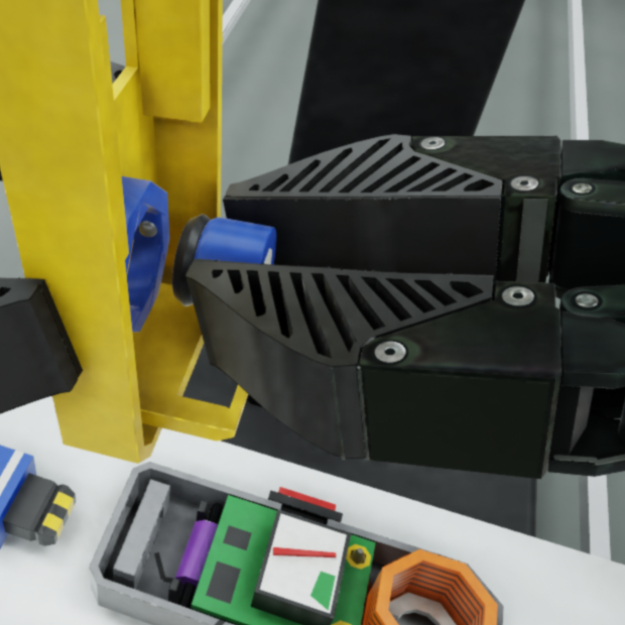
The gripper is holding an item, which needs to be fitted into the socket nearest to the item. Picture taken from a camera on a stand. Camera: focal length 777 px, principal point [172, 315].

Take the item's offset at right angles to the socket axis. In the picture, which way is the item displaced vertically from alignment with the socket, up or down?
Up
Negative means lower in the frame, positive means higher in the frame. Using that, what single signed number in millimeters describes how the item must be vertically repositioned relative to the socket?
-2 mm
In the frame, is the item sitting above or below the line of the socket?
Above
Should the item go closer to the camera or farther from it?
Farther
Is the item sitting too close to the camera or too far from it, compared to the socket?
Too close
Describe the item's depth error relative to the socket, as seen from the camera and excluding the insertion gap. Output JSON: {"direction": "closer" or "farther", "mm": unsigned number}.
{"direction": "closer", "mm": 3}
